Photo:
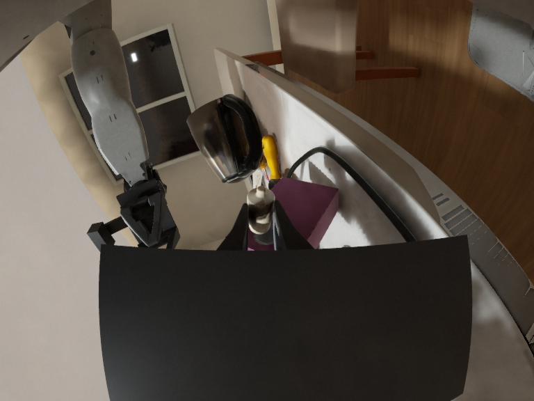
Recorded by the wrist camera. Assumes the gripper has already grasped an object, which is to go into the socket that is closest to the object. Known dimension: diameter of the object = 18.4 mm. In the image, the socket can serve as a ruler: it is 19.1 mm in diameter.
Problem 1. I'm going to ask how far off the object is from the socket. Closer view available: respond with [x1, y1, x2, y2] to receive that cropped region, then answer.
[220, 160, 330, 270]
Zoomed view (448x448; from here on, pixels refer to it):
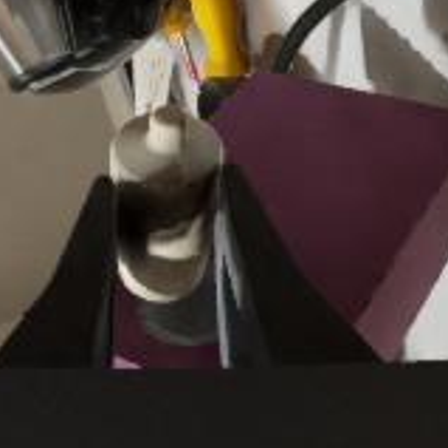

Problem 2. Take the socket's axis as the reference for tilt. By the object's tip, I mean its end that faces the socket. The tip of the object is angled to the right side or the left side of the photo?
It is angled to the left side.

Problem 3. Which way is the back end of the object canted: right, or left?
It's canted right.

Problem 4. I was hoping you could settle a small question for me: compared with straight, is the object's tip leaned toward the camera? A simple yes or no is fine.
No

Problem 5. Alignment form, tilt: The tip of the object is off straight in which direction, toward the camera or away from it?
The tip is off straight by 10.3° away from the camera.
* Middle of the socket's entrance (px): (196, 299)
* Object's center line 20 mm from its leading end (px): (165, 197)
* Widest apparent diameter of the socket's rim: 100 px
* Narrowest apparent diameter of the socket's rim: 70 px
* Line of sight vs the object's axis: 38.4°
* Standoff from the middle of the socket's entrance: 8.9 mm
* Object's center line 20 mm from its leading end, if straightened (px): (139, 187)
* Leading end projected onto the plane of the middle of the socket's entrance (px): (169, 303)
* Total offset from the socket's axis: 5.3 mm
